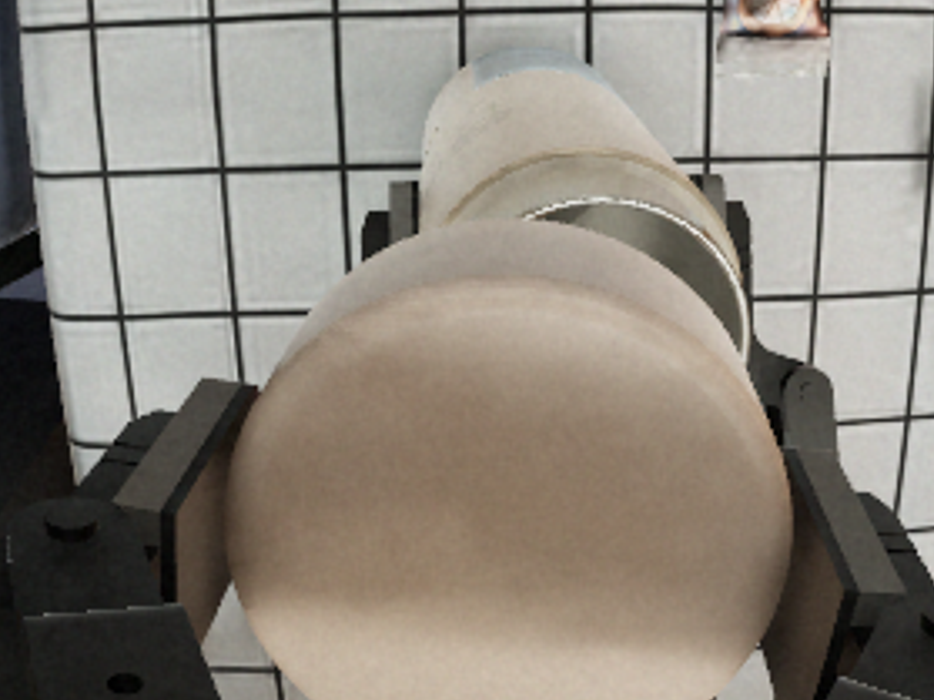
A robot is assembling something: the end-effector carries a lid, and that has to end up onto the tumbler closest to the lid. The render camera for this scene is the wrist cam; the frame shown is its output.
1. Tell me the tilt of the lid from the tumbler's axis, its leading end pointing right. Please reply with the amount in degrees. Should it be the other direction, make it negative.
5
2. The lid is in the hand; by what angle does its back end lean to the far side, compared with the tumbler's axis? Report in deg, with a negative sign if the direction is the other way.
-3
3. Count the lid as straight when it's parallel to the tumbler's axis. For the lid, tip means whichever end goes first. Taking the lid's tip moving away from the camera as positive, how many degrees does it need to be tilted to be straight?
-3°
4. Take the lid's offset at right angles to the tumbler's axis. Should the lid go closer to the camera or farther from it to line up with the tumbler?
Farther
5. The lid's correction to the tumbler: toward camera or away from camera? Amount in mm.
Away from camera, 11.8 mm.
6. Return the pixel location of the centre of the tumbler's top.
[595, 350]
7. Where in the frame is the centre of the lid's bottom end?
[511, 458]
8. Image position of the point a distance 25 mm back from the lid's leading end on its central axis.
[505, 556]
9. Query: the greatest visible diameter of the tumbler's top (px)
320 px
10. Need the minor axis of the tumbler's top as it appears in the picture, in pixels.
293 px
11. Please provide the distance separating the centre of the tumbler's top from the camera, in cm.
21.0 cm
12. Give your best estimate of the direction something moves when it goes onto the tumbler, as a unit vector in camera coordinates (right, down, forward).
[-0.06, -0.28, 0.96]
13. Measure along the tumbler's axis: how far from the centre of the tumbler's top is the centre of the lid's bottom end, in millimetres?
55.8 mm
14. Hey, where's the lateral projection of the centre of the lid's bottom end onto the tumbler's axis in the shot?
[647, 506]
